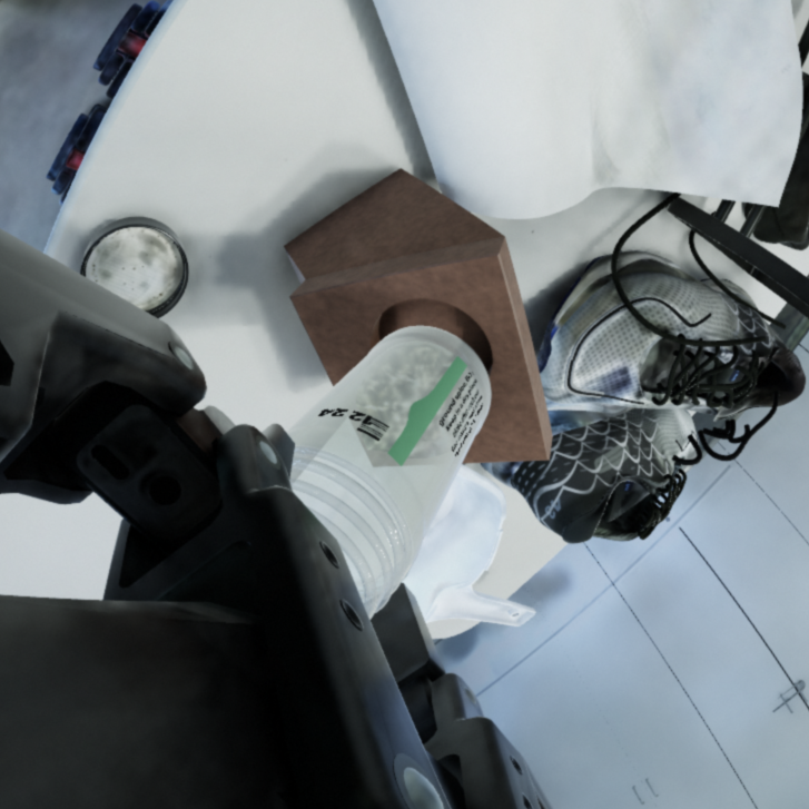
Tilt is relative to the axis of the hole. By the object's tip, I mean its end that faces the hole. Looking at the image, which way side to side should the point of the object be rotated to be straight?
Left

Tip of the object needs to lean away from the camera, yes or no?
No

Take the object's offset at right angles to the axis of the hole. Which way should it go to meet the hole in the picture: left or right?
Left
